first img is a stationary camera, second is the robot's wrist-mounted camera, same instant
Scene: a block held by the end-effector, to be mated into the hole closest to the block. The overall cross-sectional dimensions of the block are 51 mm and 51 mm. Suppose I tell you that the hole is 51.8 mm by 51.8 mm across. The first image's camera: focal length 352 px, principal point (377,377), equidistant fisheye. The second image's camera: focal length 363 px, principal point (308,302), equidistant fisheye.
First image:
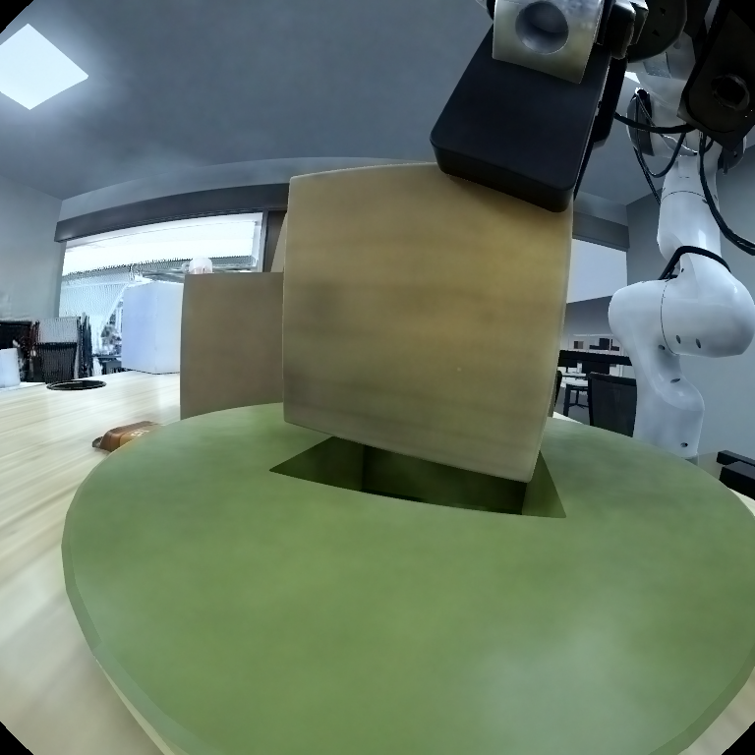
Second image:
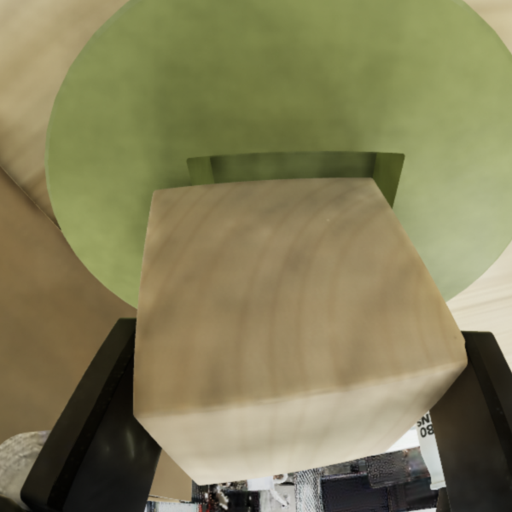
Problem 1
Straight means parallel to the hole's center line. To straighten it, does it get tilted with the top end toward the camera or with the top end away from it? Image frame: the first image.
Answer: Top away

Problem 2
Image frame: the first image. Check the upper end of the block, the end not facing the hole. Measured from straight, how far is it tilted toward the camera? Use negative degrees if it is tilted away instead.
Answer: 10°

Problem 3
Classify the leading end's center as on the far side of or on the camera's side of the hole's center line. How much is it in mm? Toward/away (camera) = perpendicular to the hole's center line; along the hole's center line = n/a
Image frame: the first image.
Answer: far side, 9.3 mm

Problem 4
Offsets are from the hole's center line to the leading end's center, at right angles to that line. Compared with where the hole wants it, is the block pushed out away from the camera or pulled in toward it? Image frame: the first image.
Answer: Pushed out

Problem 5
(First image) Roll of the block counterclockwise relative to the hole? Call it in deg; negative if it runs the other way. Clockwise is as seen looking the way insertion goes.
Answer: -5

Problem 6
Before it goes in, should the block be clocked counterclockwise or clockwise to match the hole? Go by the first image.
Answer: counterclockwise

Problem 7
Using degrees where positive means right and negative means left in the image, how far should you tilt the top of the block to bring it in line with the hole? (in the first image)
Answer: -2°

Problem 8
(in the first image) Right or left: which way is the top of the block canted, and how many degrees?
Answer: Right, 2 degrees

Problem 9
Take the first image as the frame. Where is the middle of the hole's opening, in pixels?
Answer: (432,453)

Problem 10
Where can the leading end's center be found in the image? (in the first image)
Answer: (430,410)

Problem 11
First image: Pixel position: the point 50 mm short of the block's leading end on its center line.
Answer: (448,203)

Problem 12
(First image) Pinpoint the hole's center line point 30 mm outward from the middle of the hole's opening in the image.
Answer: (442,318)

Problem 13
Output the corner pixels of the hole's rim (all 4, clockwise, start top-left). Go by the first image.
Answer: (267,470), (365,418), (534,436), (567,518)

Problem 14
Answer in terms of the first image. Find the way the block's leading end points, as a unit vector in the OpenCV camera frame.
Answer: [-0.06, 0.96, 0.27]

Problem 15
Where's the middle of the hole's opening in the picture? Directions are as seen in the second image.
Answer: (296,230)

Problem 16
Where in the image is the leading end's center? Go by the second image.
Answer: (264,259)

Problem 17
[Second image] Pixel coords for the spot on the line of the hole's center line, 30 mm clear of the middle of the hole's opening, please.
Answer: (301,323)

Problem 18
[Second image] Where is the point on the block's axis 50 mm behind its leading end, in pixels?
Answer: (303,441)

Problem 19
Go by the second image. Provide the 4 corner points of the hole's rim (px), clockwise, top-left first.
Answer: (185,158), (405,153), (372,283), (219,288)

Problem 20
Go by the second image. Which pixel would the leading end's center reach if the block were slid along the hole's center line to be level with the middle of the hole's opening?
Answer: (264,238)

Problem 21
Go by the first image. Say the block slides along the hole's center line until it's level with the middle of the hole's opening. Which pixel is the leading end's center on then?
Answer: (428,441)

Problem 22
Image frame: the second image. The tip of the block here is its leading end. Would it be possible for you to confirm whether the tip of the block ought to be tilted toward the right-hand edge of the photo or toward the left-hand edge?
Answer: It ought to be tilted toward the right-hand edge.

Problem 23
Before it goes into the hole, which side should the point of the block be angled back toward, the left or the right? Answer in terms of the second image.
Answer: It should be angled back toward the right.
